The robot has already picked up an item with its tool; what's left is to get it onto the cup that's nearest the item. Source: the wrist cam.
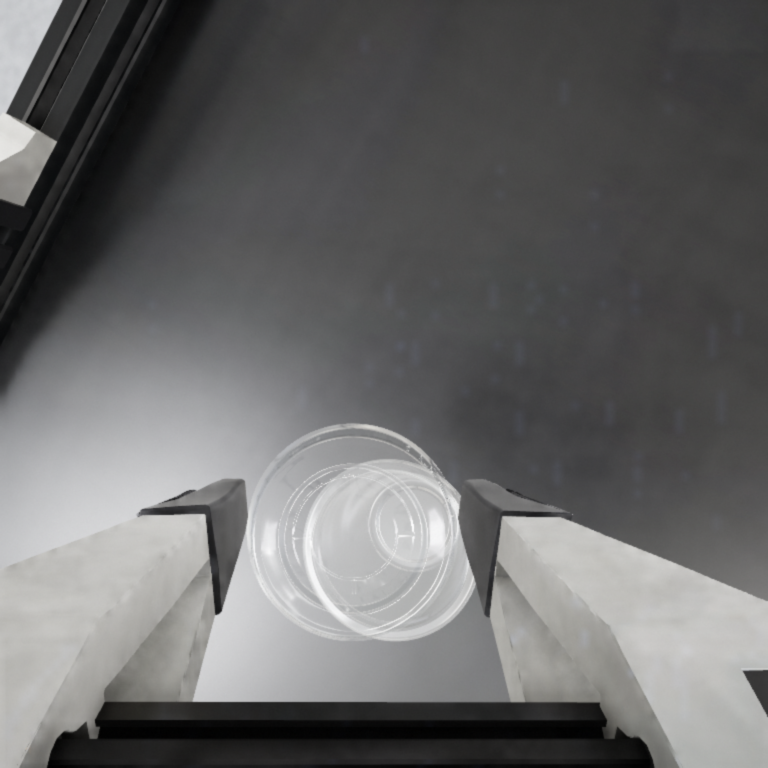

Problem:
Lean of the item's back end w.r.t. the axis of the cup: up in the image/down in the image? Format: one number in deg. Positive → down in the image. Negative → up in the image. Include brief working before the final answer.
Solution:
Leading end at (353, 531)
10 mm back along its center line: (352, 539)
If it were straight, that would be at (341, 540)
The difference has a component of 1.1 px up in the image
At about 4.76 px/mm, that's 1.1 / 4.76 = 0.2 mm
Its back end leans asin(0.2 / 10) = 1° that way, so its leading end points down in the image
So: -1
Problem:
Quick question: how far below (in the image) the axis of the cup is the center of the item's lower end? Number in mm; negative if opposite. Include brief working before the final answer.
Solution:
Leading end at (353, 531), cup at (388, 551)
Gap along the axis ≈ 14.4 mm
Pushed straight on, it lands at (368, 519)
Its miss has a component of 30.2 px up in the image
Scale that way ≈ 4.14 px/mm
Offset = 30.2 / 4.14 = 7.3 mm
So: -7.3
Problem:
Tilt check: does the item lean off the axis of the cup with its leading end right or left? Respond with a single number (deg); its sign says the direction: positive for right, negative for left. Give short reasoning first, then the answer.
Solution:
Leading end at (353, 531)
10 mm back along its center line: (352, 539)
If it were straight, that would be at (341, 540)
The difference has a component of 11.4 px right
At about 4.61 px/mm, that's 11.4 / 4.61 = 2.5 mm
Its back end leans asin(2.5 / 10) = 14° that way, so its leading end points left
So: -14
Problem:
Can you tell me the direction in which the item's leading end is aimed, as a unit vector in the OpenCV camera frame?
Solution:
[-0.04, 0.02, 1.00]
